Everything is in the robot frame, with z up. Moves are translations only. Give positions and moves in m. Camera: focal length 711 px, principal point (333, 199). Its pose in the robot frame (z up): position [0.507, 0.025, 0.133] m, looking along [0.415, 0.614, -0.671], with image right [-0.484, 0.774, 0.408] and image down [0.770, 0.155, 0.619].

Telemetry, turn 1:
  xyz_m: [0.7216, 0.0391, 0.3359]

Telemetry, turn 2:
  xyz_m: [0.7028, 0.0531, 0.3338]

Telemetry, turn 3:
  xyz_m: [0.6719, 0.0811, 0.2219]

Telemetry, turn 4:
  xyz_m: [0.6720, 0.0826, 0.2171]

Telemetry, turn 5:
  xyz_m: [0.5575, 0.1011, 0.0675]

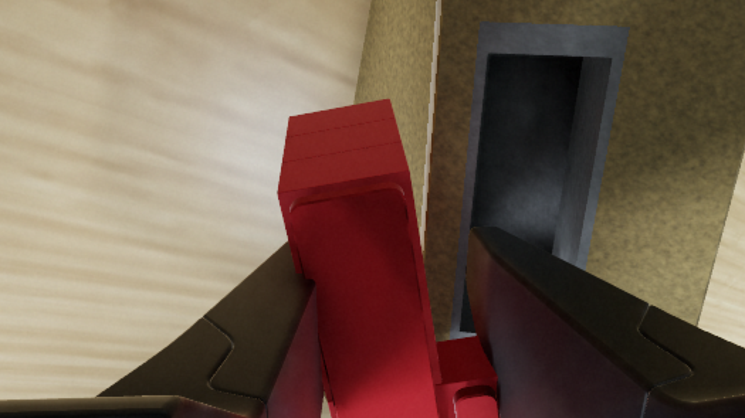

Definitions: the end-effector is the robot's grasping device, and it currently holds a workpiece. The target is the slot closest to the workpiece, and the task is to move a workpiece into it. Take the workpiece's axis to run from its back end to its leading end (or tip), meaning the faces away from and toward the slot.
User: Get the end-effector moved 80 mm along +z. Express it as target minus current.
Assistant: [0.0000, 0.0000, 0.0800]
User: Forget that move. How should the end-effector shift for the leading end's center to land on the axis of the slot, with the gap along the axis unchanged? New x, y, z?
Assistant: [0.5387, 0.1170, 0.0790]
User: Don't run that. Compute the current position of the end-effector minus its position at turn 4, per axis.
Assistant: [-0.1145, 0.0185, -0.1496]
